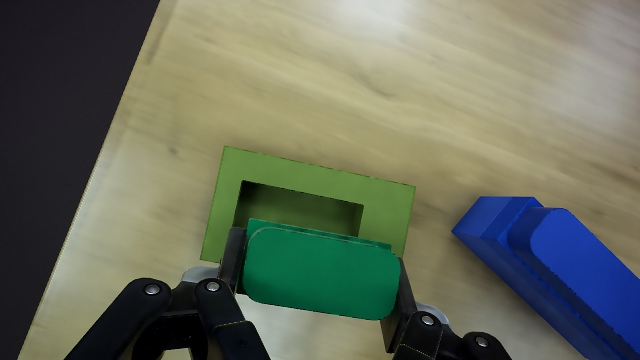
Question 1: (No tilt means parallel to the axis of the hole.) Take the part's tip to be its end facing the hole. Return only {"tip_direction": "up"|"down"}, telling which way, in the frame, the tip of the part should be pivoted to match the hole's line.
{"tip_direction": "up"}
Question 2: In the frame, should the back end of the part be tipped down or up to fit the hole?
down
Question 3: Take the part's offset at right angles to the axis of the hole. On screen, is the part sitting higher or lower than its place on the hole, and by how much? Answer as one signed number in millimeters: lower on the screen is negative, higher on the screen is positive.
-17.1 mm
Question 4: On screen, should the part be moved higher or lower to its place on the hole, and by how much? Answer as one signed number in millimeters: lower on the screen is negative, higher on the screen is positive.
+17.1 mm
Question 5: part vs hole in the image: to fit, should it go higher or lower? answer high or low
high
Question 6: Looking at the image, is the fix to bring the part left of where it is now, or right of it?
The fix is to bring it left.
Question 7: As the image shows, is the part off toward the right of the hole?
Yes
